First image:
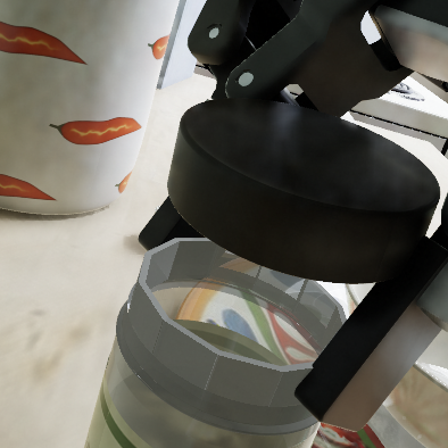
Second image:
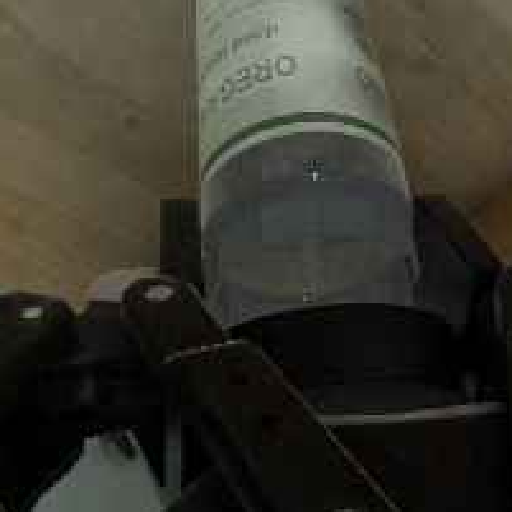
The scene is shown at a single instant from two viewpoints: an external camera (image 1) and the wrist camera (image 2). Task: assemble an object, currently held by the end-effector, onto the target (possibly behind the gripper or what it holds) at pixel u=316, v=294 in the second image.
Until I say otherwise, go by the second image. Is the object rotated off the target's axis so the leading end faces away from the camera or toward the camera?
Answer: toward
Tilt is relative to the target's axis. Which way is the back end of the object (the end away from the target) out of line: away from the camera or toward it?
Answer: Away from the camera
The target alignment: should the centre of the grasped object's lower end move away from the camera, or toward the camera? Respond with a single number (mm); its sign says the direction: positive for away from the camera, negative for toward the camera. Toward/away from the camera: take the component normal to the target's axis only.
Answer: 6
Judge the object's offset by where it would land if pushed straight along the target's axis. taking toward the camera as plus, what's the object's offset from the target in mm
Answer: +6 mm
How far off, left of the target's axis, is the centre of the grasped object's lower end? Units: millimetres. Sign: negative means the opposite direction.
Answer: 0
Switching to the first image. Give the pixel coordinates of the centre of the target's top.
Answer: [246, 294]
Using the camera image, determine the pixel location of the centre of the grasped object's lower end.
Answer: [291, 208]
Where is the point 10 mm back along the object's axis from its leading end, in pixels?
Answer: [305, 163]
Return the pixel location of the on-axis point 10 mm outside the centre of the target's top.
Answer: [262, 251]
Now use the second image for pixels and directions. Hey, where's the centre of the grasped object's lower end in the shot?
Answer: [324, 360]
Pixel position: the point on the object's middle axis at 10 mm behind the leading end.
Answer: [329, 410]
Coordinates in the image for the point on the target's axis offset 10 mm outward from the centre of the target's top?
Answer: [322, 336]
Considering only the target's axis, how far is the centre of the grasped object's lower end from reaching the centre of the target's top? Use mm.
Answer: 18 mm
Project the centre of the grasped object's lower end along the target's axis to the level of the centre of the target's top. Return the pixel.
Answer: [313, 279]
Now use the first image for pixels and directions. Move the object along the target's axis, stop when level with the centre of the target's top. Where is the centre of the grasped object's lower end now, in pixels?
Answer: [262, 286]
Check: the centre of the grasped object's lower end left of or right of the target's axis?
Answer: right
